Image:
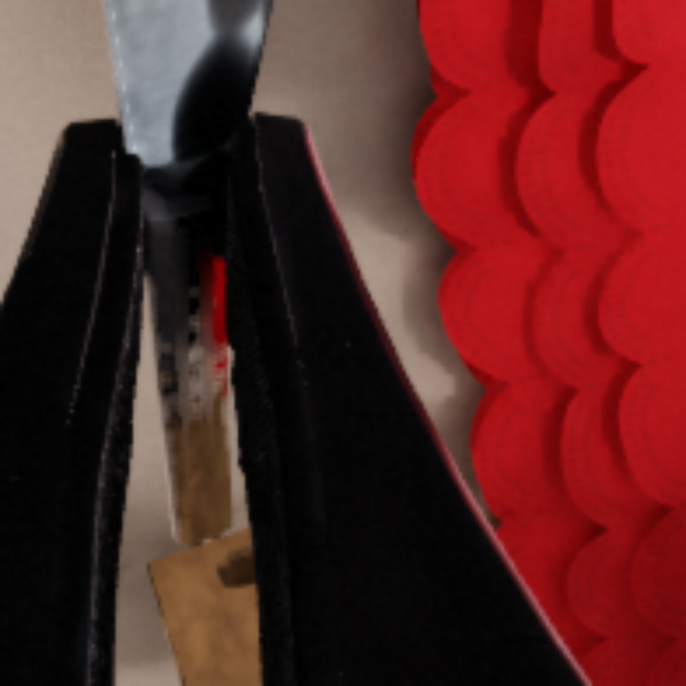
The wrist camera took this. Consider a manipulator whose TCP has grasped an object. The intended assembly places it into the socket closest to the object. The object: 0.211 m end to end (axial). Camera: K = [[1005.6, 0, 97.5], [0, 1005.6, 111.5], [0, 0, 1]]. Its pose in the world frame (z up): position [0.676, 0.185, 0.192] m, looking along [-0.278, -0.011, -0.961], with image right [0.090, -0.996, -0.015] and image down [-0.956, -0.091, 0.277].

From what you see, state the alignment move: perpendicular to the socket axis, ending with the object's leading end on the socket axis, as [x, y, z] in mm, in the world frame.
[3.1, -7.9, -2.1]

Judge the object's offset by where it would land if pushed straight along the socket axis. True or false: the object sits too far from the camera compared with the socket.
False

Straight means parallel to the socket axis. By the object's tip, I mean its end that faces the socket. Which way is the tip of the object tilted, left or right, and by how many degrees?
Left, 2 degrees

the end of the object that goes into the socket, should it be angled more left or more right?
right

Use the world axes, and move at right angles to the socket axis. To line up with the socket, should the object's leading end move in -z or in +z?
-z

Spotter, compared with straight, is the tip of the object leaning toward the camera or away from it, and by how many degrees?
Away from the camera, 8°

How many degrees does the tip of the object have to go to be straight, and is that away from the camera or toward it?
8°, toward the camera

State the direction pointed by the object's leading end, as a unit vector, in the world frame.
[-0.81, -0.16, -0.57]

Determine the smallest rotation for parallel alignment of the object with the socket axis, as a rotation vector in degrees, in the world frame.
[-3, 7, 2]

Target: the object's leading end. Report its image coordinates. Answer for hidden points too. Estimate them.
(202, 531)

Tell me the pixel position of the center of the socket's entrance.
(251, 563)

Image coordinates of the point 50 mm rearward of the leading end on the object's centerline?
(197, 425)

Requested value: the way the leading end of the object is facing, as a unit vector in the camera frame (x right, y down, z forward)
[0.09, 0.63, 0.77]

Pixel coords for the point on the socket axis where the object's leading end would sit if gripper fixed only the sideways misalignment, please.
(247, 513)

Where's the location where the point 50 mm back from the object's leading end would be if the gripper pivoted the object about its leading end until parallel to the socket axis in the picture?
(178, 384)

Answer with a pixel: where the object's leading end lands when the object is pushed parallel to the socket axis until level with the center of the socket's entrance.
(211, 581)

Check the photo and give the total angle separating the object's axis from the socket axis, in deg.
8°

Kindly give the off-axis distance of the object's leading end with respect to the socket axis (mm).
8.8 mm
